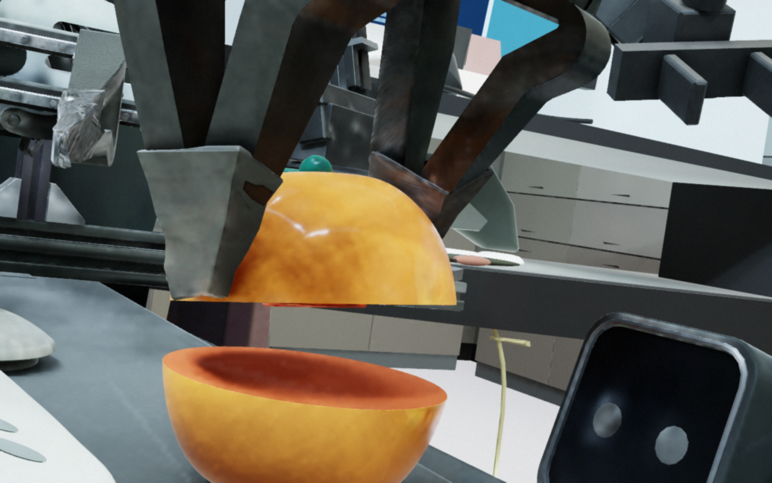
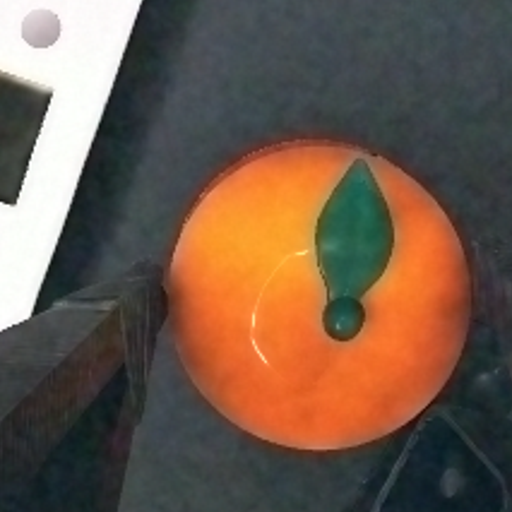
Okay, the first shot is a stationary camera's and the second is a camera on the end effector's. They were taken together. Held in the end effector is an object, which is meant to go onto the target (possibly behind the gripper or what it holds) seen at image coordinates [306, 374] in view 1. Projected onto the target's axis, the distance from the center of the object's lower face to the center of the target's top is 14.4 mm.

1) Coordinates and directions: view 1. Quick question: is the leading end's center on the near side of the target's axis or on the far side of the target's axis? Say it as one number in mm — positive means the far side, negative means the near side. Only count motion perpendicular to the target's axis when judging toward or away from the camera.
0.2

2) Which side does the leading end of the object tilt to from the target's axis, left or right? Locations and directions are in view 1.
Right

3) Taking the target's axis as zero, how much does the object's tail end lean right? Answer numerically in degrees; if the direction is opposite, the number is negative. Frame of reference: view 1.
-7

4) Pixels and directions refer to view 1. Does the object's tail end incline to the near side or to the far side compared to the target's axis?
Far side

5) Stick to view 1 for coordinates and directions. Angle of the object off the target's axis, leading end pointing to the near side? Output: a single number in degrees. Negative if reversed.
6
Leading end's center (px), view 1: (314, 306)
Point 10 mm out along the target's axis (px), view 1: (313, 327)
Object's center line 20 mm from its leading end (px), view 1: (316, 212)
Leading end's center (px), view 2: (318, 297)
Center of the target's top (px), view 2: (312, 278)
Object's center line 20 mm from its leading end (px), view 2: (330, 316)
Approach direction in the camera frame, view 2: [-0.09, -0.25, 0.96]
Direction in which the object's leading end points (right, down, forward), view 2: [-0.10, -0.10, 0.99]
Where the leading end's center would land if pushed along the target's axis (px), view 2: (312, 276)
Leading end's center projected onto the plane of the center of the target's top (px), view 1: (305, 374)
